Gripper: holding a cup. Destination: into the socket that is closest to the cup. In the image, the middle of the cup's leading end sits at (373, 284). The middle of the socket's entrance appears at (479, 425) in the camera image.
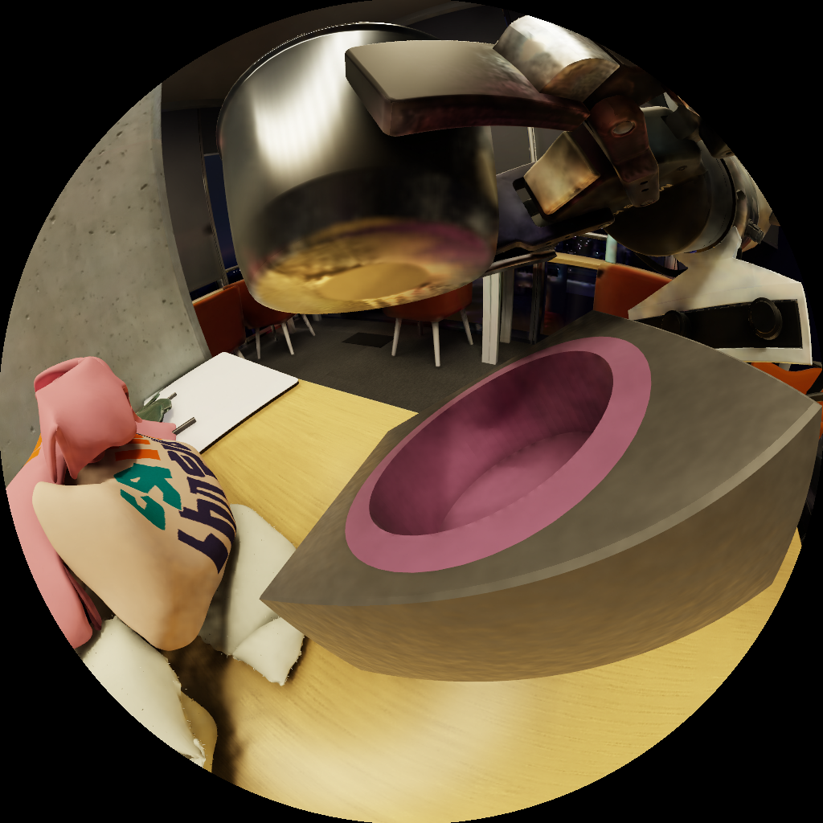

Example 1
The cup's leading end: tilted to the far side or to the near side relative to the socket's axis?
Near side
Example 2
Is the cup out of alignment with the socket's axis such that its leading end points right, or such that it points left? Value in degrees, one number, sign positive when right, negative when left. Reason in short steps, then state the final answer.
Leading end at (373, 284)
50 mm back along its center line: (355, 139)
If it were straight, that would be at (277, 166)
The difference has a component of 78.6 px right
At about 3.46 px/mm, that's 78.6 / 3.46 = 22.7 mm
Its back end leans asin(22.7 / 50) = 27° that way, so its leading end points left
=> -27
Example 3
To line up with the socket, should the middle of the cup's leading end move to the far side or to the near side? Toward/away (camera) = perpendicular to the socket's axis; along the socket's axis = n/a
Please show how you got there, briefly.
Leading end at (373, 284), socket at (479, 425)
Gap along the axis ≈ 43.7 mm
Pushed straight in, it lands at (478, 432)
Its miss has a component of 5.2 px to the near side
Scale that way ≈ 1.38 px/mm
Offset = 5.2 / 1.38 = 3.8 mm
=> Far side
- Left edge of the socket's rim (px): (371, 494)
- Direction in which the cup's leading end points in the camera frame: [0.15, 0.98, 0.15]
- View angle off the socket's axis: 70°
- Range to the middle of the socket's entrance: 7.5 cm
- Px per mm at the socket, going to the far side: 1.3
